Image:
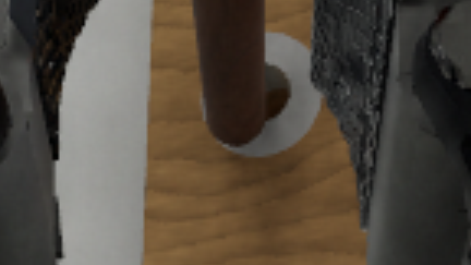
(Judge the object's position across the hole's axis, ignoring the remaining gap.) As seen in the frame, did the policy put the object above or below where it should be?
Below

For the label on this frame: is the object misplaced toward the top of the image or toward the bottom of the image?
Bottom

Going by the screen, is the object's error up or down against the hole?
The error is down on the screen.

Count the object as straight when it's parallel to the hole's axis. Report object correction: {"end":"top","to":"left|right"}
{"end":"top","to":"left"}

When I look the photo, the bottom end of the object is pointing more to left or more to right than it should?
left

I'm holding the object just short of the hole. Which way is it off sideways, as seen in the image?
Left.

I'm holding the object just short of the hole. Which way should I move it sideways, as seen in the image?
Right.

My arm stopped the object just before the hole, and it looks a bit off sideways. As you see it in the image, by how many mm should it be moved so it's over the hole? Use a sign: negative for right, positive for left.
-4.0 mm
